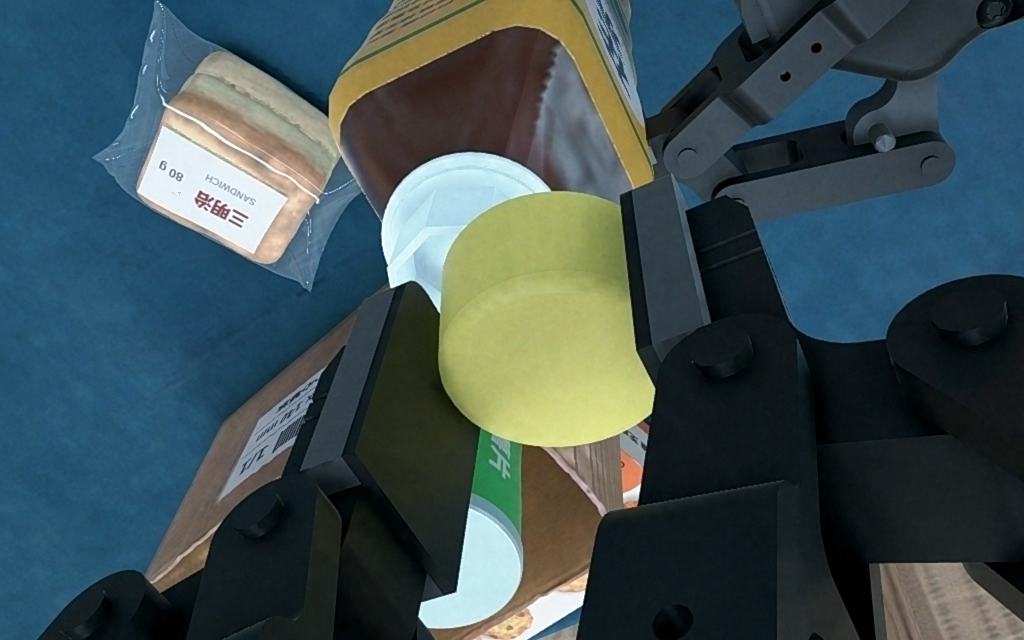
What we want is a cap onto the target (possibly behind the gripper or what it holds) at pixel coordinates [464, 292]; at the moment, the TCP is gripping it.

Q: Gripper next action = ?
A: Swing the cap's tail end 5° left and 9° closer to the camera, pivoting on its leading end. Shift the cap 13.0 mm left and 14.0 mm farther from the camera. Then guide it straight on.
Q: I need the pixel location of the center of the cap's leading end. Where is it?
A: (554,282)
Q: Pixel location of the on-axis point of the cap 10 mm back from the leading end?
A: (557,332)
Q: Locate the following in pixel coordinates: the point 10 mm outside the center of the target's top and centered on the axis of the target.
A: (458,326)
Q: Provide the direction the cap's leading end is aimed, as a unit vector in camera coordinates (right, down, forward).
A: [-0.01, -0.67, 0.74]
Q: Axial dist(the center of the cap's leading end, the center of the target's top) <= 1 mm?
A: No
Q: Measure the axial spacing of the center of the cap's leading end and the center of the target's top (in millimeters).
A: 17.3
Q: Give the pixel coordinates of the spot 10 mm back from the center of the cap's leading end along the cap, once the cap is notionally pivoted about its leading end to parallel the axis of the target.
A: (552,322)
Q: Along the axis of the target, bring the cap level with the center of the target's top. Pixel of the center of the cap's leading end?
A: (556,225)
